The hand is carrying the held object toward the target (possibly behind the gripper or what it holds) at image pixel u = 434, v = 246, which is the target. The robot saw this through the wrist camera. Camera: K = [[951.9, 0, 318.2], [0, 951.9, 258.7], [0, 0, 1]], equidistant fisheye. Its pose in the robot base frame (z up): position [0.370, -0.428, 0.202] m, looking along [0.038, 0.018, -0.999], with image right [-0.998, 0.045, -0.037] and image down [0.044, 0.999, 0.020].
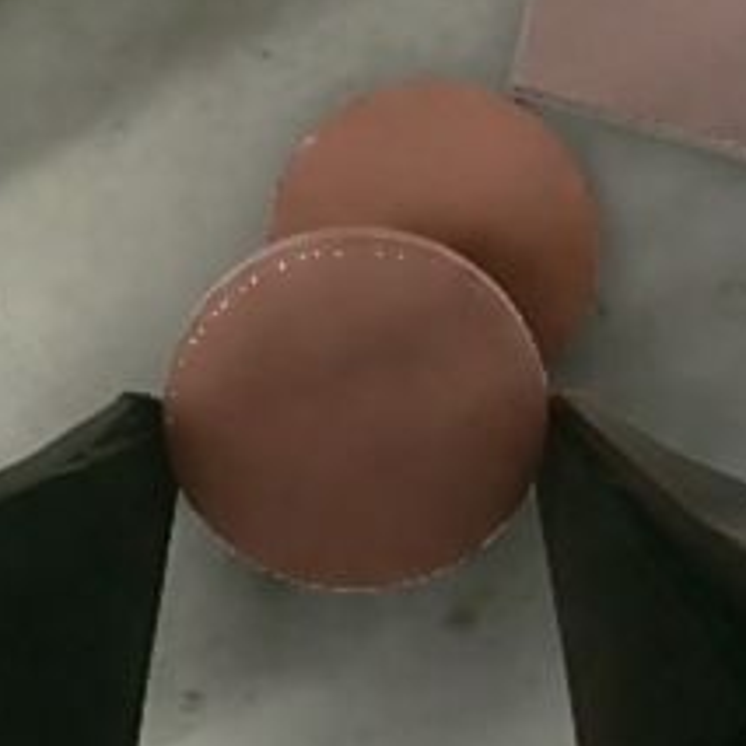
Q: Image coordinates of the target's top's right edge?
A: [599, 247]

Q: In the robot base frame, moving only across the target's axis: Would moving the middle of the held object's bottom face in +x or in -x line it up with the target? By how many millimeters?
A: -x, 14 mm

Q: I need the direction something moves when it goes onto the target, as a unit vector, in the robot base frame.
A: [0.00, 0.00, -1.00]

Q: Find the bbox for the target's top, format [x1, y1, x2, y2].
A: [264, 78, 599, 415]

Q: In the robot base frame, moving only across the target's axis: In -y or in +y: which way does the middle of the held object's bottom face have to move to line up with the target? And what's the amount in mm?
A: -y, 24 mm

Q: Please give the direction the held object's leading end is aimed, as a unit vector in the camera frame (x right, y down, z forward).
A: [0.02, -0.25, 0.97]

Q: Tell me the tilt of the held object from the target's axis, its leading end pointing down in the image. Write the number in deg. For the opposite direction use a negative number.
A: -13

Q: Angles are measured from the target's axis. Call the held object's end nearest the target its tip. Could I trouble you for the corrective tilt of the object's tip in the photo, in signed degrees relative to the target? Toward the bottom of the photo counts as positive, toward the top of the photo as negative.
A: +13°

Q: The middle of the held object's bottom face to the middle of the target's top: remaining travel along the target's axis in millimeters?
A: Hard to tell from nearly end-on: roughly 12 to 29 mm. A side view would settle it.

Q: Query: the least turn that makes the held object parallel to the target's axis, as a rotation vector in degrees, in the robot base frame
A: [13, 0, 0]

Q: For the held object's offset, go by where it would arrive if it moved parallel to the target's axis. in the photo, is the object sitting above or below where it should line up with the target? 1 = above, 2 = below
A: 2

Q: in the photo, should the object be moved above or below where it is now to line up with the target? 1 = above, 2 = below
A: 1

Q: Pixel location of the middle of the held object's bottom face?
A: [355, 409]
